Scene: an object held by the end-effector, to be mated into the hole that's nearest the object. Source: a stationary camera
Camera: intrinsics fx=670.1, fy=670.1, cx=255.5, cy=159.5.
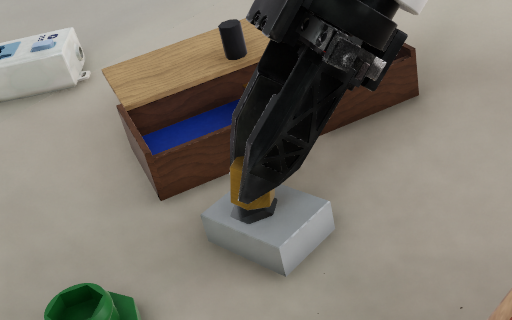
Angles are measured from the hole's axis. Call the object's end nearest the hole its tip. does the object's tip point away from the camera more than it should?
no
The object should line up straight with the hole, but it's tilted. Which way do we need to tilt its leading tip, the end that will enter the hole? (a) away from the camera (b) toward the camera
a
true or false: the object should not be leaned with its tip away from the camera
false
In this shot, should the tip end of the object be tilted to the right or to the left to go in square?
It should be tilted to the right.
